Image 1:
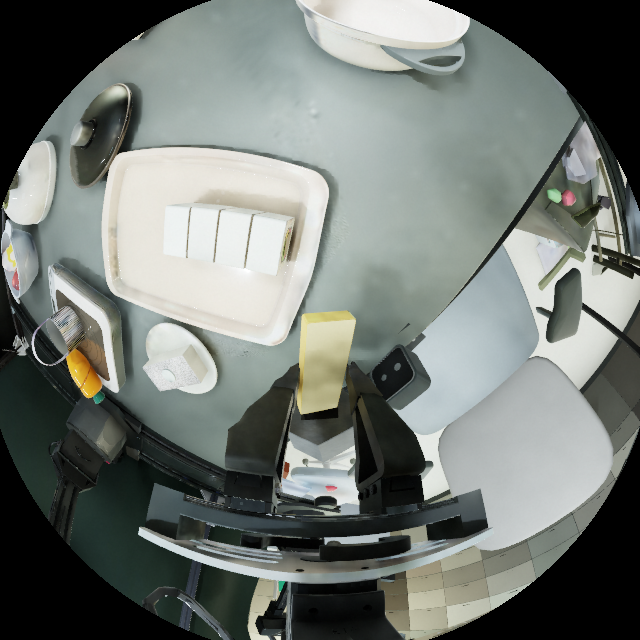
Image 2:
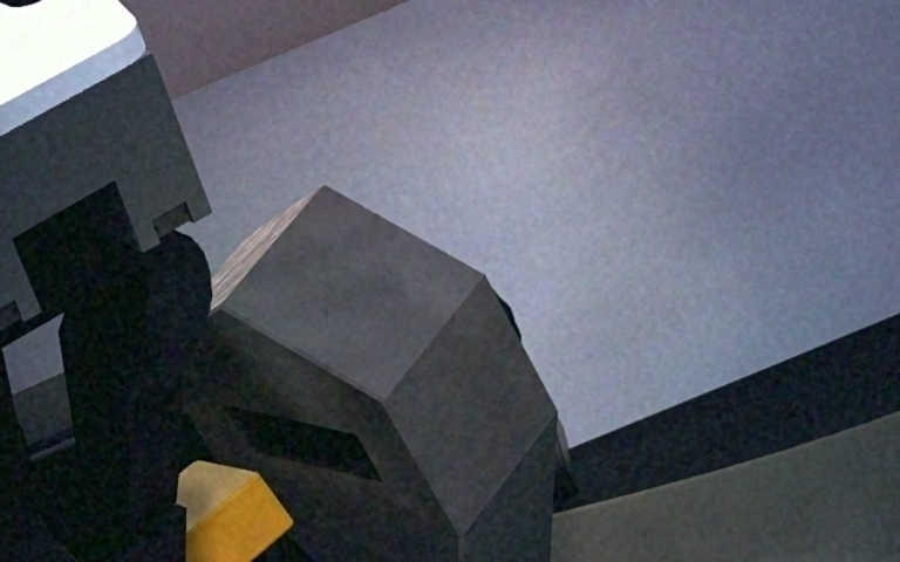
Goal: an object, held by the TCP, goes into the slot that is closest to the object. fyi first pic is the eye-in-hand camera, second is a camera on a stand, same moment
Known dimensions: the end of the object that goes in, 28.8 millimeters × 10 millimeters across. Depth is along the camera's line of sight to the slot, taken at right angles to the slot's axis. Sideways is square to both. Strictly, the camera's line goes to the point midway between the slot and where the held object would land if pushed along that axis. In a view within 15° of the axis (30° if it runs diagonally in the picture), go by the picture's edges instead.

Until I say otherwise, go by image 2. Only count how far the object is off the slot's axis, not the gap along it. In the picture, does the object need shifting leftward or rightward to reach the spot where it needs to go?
It needs shifting rightward.

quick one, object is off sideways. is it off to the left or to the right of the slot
to the left

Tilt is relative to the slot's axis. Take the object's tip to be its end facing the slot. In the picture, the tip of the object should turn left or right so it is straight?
left

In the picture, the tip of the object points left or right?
right

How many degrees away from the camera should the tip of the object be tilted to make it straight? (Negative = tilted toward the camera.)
10°

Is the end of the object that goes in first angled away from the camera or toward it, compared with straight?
toward

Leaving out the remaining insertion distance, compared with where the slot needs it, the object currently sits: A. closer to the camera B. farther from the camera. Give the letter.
A
